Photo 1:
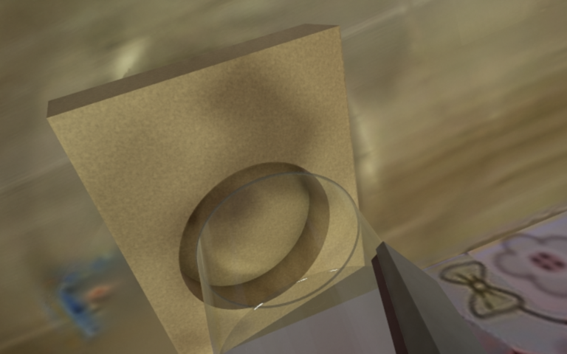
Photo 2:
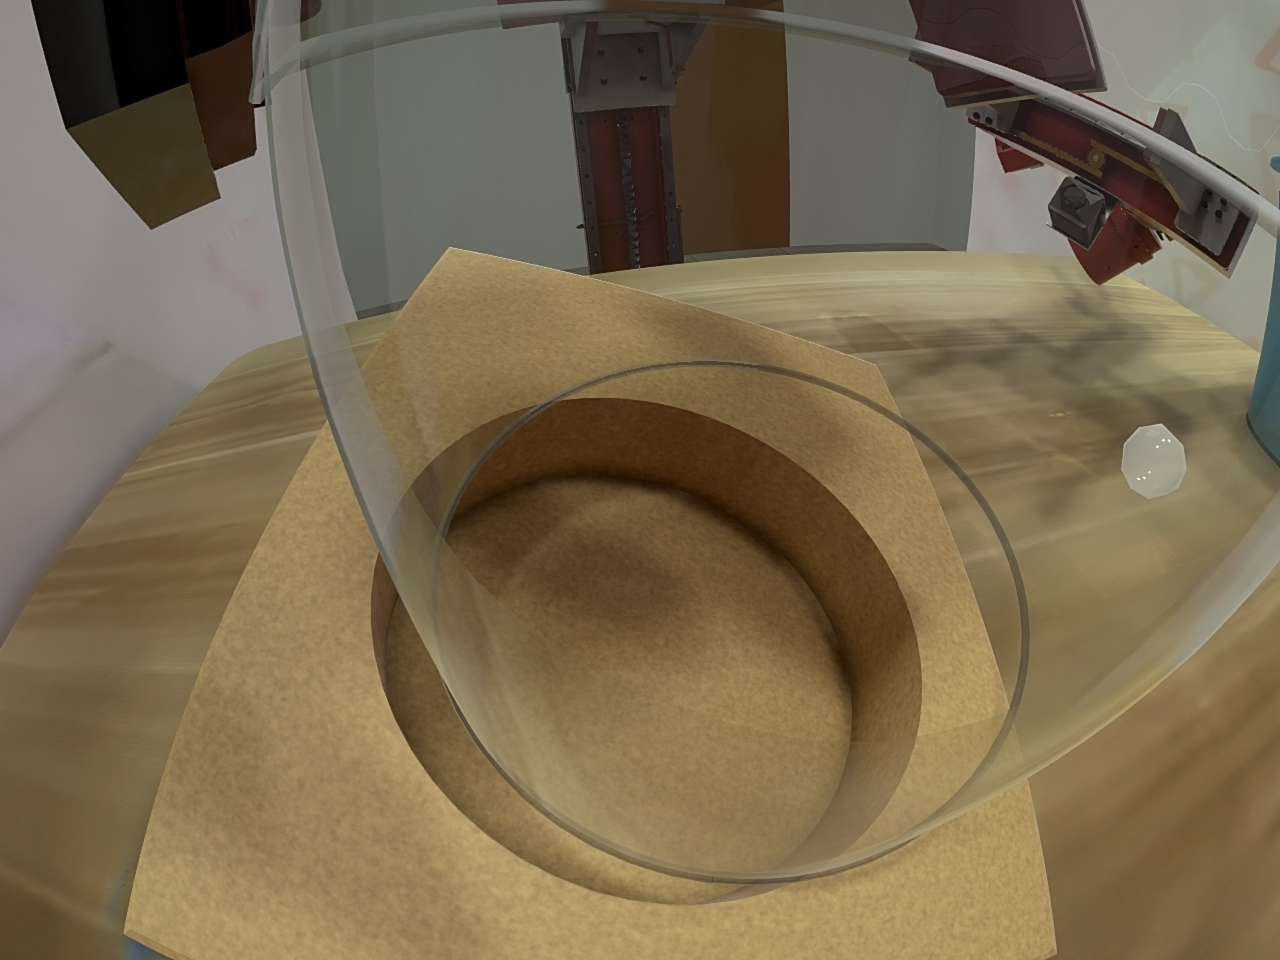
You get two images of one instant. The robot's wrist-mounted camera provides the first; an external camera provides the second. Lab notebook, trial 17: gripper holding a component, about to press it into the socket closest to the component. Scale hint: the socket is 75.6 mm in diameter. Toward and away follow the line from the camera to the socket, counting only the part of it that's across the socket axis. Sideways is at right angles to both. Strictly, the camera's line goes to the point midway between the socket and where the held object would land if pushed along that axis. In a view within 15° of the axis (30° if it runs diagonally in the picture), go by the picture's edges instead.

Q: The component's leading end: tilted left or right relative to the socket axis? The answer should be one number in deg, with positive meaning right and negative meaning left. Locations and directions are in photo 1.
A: 14.0
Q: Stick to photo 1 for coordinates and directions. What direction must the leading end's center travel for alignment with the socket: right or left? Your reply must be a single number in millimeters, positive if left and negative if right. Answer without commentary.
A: 5
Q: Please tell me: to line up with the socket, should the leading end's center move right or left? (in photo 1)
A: Left
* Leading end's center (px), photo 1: (281, 245)
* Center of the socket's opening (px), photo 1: (262, 240)
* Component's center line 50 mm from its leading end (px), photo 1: (323, 343)
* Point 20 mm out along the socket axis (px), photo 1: (283, 264)
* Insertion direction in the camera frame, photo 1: [-0.49, -0.36, 0.79]
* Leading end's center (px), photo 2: (749, 550)
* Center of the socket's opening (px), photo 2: (682, 593)
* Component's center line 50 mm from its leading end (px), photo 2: (859, 81)
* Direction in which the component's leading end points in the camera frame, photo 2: [-0.03, 0.68, 0.73]
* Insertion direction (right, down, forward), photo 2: [-0.28, 0.67, 0.69]
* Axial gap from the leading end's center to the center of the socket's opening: 10 mm
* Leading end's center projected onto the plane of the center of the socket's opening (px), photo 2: (716, 596)
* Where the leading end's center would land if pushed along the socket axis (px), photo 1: (271, 234)
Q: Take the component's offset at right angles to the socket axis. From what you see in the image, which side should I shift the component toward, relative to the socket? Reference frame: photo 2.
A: The left
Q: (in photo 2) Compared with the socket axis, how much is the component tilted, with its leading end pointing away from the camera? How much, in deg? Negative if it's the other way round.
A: 8.7
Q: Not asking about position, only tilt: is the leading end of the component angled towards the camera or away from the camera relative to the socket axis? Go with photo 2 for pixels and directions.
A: Away
